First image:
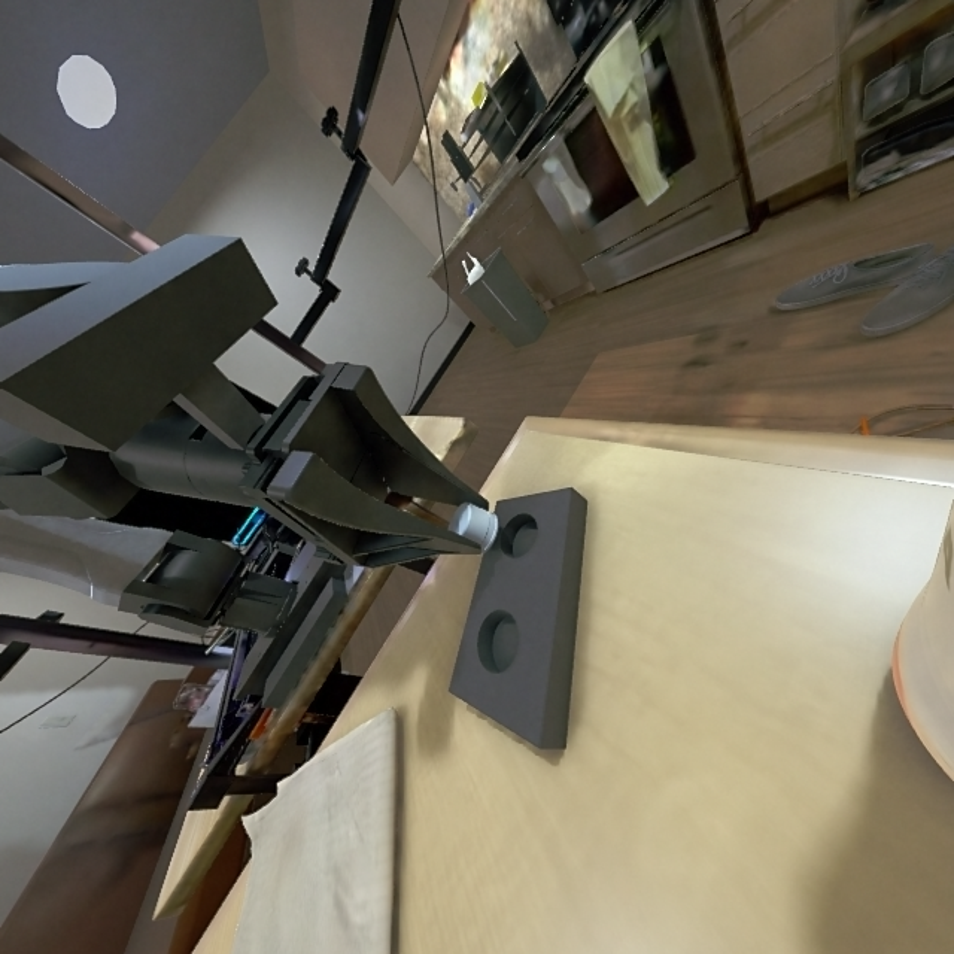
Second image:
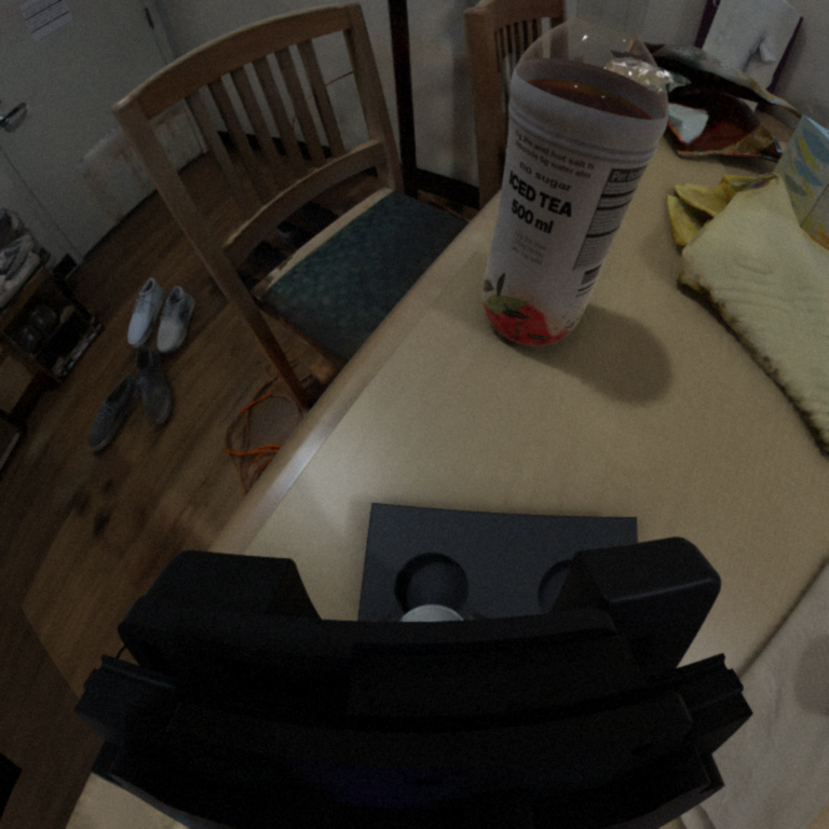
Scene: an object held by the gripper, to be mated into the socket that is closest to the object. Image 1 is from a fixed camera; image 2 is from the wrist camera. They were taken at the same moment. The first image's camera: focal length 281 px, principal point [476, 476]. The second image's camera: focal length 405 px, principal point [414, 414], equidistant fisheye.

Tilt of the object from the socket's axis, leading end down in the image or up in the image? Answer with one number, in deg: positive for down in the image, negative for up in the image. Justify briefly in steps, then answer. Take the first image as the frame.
Leading end at [485, 533]
20 mm back along its center line: [462, 523]
If it were straight, that would be at [465, 522]
The difference has a component of 2.7 px down in the image
At about 1.45 px/mm, that's 2.7 / 1.45 = 1.9 mm
Its back end leans asin(1.9 / 20) = 5° that way, so its leading end points up in the image
Final answer: -5

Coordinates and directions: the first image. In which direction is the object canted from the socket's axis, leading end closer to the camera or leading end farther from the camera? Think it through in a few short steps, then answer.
Leading end at [485, 533]
20 mm back along its center line: [462, 523]
If it were straight, that would be at [465, 522]
The difference has a component of 2.5 px farther from the camera
At about 0.78 px/mm, that's 2.5 / 0.78 = 3.2 mm
Its back end leans asin(3.2 / 20) = 9° that way, so its leading end points closer to the camera
Final answer: closer

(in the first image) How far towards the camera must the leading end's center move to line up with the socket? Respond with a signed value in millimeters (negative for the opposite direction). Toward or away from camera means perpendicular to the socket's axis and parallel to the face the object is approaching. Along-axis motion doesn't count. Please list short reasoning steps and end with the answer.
Leading end at [485, 533], socket at [518, 534]
Gap along the axis ≈ 10.8 mm
Pushed straight in, it lands at [495, 539]
Its miss has a component of 18.2 px farther from the camera
Scale that way ≈ 0.94 px/mm
Offset = 18.2 / 0.94 = 19.4 mm
Final answer: +19.4

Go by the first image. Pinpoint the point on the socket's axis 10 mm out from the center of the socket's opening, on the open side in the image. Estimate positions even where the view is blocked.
[508, 529]

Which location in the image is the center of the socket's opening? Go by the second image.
[431, 588]

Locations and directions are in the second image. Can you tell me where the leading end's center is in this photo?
[431, 639]

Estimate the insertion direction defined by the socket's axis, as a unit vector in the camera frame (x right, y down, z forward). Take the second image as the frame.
[0.04, 0.40, 0.91]

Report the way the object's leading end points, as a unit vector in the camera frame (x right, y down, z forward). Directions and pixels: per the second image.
[0.04, 0.23, 0.97]

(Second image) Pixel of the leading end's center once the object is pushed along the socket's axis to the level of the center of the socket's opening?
[431, 636]
